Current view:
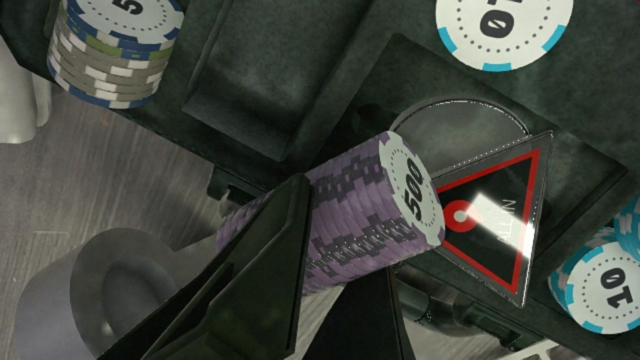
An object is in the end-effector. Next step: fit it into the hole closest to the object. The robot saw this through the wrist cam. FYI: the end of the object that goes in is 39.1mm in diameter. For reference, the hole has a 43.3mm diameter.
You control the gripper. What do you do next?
Swing the object's rear end 3° away from the viewer, pivoting on its leading end. Move the object 4.9 mm toward the top of the picture and 7.7 mm away from the viewer. Then slide it straight in.
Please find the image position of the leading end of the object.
(254, 260)
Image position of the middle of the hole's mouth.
(144, 302)
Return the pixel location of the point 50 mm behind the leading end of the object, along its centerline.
(368, 207)
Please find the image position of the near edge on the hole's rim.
(106, 320)
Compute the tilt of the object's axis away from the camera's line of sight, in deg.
53°
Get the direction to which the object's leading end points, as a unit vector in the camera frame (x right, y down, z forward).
[-0.79, 0.41, 0.46]
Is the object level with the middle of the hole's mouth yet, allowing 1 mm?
No
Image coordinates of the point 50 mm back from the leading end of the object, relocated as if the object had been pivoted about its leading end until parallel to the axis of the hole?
(369, 202)
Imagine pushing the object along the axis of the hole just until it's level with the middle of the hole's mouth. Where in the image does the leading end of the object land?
(136, 319)
